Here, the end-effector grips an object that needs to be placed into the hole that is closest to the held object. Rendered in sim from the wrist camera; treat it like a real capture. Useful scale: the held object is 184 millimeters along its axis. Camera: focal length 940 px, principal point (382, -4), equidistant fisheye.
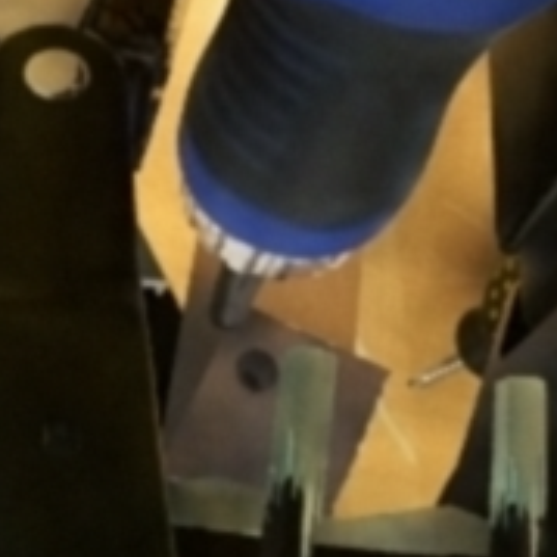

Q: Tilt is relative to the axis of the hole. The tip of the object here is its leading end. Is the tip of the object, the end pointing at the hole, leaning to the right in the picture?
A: No
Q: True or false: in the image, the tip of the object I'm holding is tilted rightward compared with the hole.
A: False
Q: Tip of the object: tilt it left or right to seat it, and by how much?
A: Right by 3°
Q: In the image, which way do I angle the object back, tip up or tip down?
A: Tip up
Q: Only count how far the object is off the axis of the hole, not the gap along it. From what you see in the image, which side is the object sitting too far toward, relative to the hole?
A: The left
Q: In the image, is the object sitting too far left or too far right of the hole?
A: Left
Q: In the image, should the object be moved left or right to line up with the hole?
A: Right
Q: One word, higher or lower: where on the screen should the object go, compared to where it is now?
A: lower
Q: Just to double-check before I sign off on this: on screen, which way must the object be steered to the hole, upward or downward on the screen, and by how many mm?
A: Downward, 11.7 mm
